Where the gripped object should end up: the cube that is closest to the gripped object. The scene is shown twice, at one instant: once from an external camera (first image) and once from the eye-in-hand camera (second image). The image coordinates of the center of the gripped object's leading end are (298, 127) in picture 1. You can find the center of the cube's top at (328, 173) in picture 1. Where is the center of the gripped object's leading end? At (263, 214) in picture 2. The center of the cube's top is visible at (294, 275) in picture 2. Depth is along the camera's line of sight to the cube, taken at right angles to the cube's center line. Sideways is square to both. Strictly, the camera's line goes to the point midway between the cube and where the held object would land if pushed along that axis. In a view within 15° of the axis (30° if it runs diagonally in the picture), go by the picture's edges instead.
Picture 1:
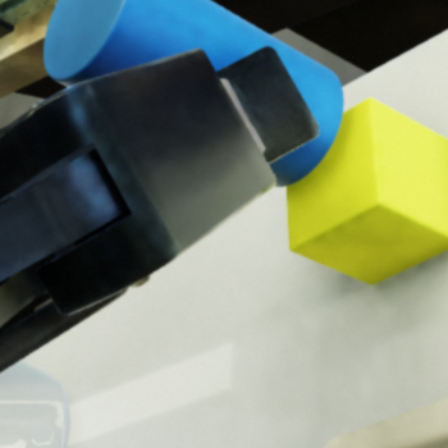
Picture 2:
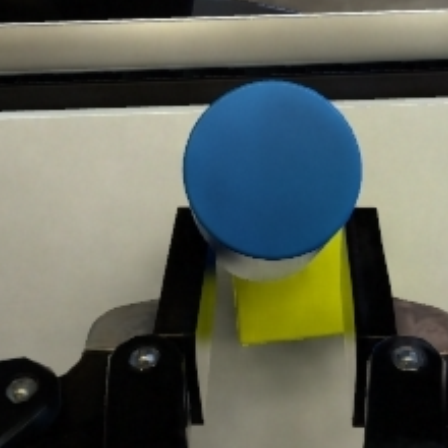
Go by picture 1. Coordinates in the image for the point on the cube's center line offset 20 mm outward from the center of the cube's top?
(262, 141)
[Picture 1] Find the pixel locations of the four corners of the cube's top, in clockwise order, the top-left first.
(282, 146), (370, 93), (379, 203), (286, 252)
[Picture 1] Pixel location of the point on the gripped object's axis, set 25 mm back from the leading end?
(216, 83)
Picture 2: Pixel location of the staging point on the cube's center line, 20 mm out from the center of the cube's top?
(301, 271)
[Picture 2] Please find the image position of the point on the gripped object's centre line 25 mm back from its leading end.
(268, 199)
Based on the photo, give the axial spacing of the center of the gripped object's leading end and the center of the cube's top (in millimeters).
3.0
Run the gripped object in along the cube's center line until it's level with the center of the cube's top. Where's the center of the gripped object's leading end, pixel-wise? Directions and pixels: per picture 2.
(263, 215)
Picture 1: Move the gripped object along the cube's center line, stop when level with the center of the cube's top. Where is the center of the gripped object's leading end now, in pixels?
(307, 131)
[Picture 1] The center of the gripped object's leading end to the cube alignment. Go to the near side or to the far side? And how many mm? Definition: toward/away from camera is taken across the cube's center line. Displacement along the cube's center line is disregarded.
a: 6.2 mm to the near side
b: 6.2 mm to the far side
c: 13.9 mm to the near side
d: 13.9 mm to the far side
c
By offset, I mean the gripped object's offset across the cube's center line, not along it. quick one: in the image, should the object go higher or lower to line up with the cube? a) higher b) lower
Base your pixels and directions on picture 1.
b
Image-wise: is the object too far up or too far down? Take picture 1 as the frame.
Too far up
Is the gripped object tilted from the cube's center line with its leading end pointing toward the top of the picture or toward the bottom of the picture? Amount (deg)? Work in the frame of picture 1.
1° down
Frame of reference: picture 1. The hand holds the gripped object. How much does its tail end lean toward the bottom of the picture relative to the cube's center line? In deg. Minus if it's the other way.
-1
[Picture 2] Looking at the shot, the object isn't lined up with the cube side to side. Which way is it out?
Left
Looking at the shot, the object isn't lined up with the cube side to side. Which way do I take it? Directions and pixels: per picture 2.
Right
